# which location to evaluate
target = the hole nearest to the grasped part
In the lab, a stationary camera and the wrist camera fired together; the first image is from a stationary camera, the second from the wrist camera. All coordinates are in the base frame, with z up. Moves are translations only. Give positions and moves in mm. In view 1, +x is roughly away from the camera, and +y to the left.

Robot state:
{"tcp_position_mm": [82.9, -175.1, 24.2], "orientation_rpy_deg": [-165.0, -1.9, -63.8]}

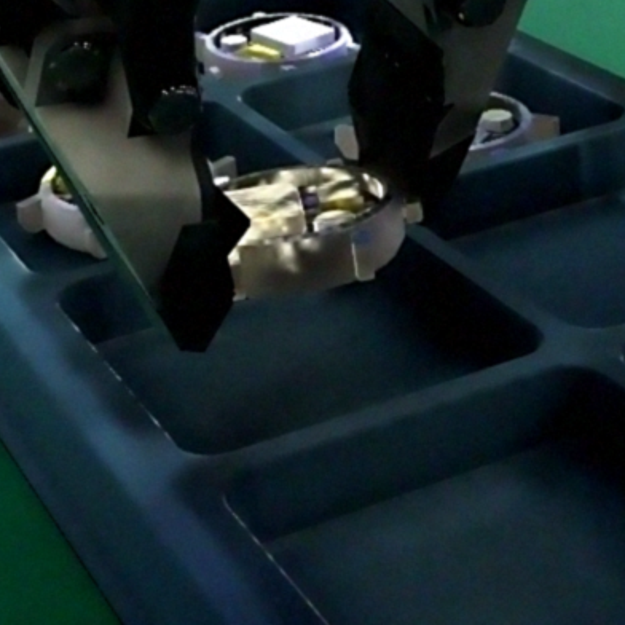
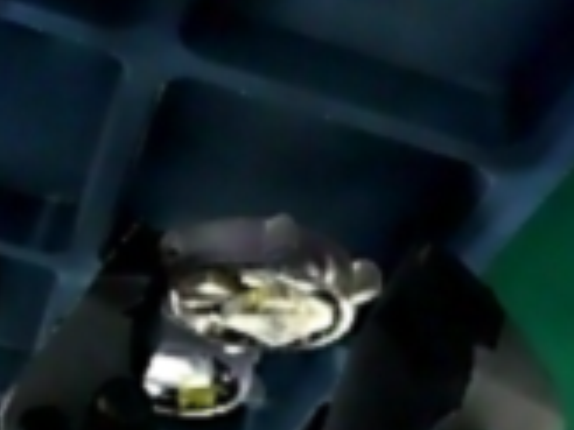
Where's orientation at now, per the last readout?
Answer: [-165.0, -1.9, -63.8]
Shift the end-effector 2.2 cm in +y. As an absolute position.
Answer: [82.9, -153.1, 24.2]
